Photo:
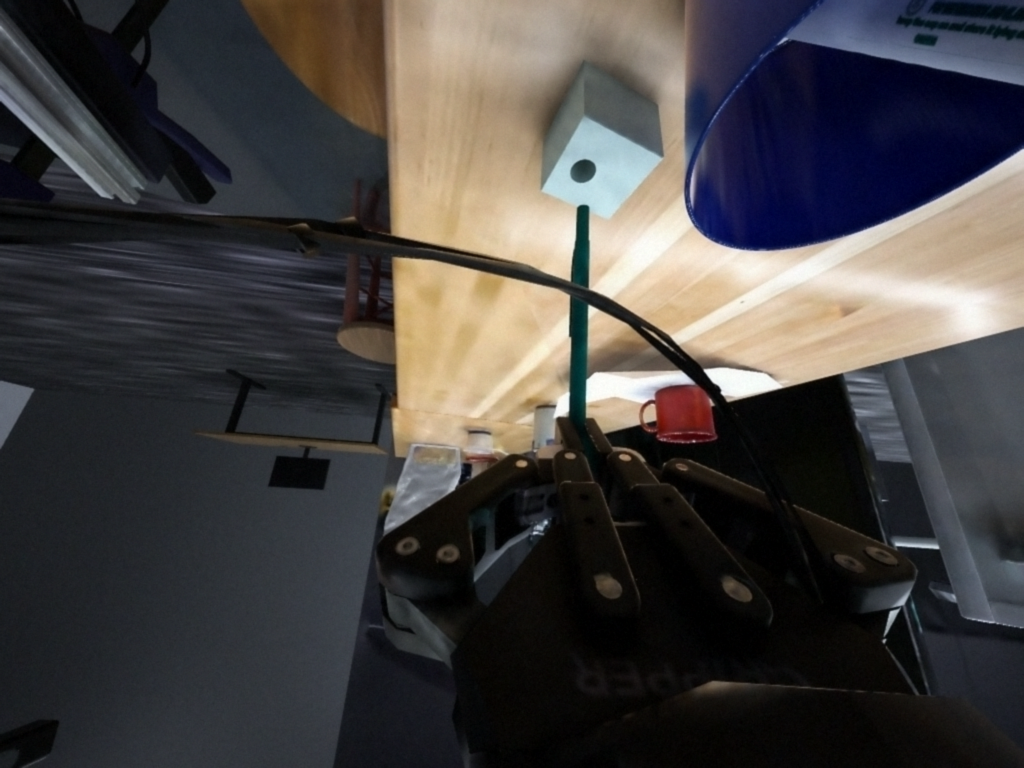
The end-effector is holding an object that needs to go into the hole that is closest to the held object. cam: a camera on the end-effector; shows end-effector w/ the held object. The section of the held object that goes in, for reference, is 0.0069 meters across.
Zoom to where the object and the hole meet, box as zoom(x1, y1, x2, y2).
zoom(500, 120, 660, 280)
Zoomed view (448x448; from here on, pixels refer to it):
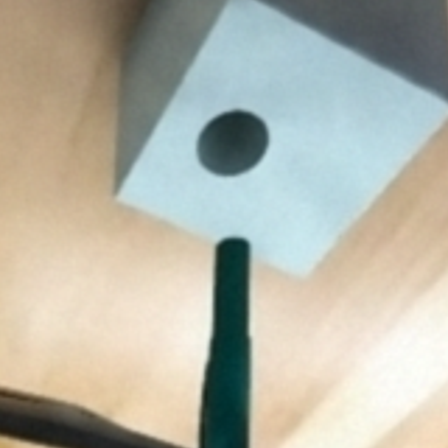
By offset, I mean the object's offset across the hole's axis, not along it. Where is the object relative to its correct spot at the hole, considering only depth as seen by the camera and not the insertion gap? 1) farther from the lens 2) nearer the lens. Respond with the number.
1
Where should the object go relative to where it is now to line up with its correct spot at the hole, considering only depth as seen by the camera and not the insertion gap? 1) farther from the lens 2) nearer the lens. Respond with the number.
2
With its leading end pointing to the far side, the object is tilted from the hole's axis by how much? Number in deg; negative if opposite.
-20
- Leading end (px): [232, 243]
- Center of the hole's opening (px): [232, 144]
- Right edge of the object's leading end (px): [251, 242]
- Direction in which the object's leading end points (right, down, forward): [0.02, -1.00, -0.03]
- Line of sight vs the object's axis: 64°
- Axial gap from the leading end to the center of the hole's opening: 20.5 mm
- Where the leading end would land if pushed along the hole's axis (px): [232, 153]
